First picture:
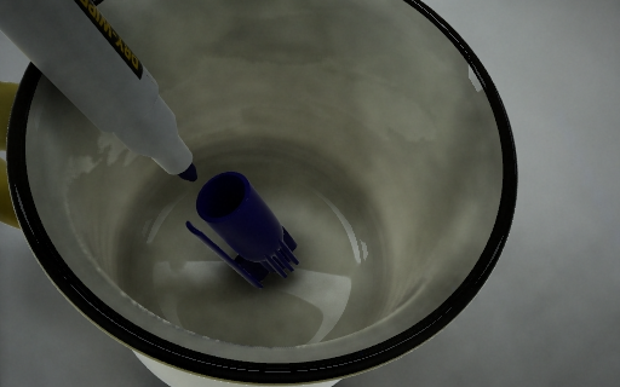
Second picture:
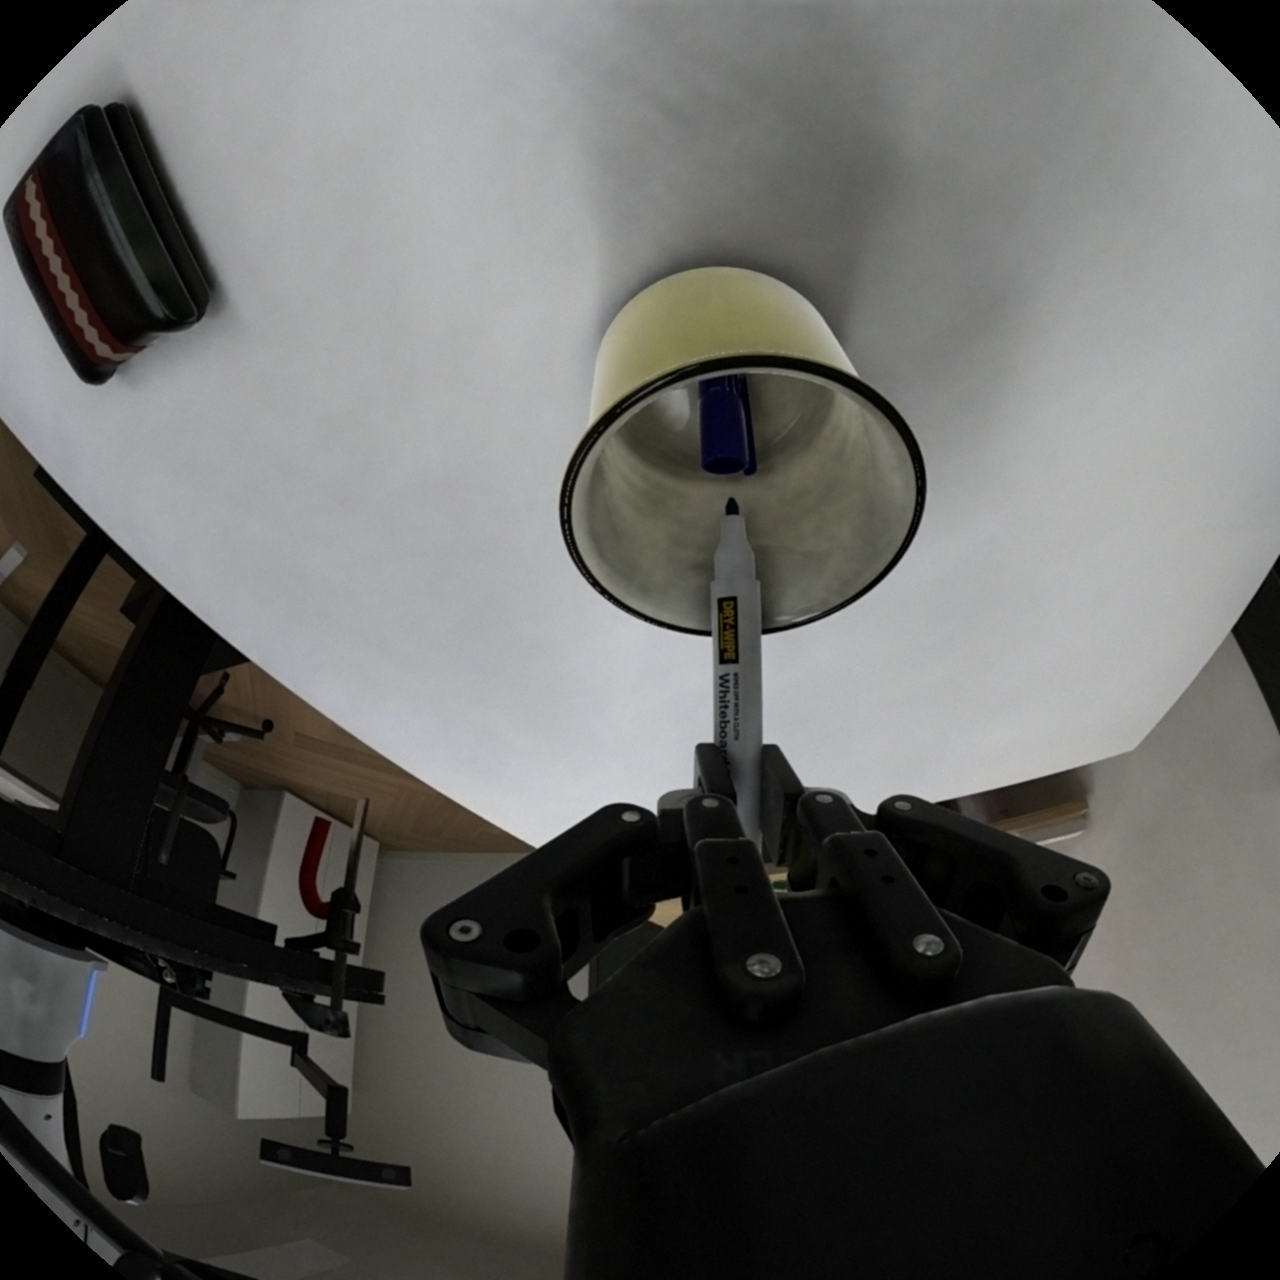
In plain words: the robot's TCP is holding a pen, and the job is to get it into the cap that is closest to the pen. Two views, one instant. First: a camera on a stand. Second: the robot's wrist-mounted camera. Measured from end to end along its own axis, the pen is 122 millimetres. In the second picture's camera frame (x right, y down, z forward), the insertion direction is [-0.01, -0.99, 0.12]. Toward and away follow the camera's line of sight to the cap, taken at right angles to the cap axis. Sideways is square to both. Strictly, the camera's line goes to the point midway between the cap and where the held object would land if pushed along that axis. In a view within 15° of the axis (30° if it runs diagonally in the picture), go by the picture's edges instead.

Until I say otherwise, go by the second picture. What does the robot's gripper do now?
It's lined up and straight, so guide it straight in.
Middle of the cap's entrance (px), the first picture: (222, 195)
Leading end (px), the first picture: (194, 179)
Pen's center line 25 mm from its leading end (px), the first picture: (135, 114)
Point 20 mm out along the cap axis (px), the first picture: (182, 151)
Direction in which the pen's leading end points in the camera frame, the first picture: [0.33, 0.53, 0.78]
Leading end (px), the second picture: (731, 497)
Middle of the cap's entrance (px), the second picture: (724, 465)
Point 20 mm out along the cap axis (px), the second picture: (727, 523)
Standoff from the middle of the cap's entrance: 10.5 mm
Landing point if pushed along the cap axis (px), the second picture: (729, 467)
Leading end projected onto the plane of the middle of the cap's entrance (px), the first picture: (215, 201)
